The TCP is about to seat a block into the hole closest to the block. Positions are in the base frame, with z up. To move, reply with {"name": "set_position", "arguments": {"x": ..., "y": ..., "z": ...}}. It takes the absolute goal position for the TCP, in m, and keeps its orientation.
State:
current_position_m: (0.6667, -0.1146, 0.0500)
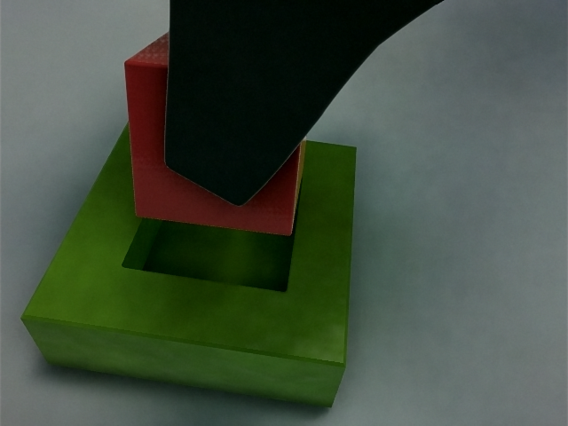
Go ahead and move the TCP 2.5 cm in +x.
{"name": "set_position", "arguments": {"x": 0.6917, "y": -0.1146, "z": 0.0500}}
